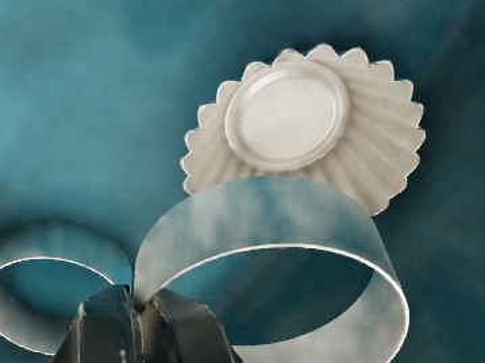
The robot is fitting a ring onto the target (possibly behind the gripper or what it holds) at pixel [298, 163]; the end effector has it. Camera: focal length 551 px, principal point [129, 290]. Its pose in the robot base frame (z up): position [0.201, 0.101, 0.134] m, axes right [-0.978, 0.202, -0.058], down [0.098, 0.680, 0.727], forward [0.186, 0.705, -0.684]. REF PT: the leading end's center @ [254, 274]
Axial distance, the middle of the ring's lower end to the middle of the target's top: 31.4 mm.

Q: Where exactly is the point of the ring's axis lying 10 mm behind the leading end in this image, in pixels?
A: [260, 312]

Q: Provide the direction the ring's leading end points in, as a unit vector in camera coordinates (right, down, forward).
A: [0.04, -0.73, 0.69]

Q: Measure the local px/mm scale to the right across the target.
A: 4.6

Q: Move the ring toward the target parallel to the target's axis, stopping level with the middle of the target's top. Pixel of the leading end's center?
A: [241, 181]

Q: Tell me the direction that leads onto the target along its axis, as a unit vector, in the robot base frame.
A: [0.00, 0.00, -1.00]

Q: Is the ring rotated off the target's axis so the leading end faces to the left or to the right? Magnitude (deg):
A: 1° left

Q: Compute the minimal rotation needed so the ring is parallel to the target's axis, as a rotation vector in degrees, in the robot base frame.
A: [0, 1, 0]

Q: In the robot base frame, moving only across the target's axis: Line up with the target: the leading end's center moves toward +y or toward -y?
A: -y

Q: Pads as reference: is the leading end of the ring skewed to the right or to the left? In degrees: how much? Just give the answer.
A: 5° right
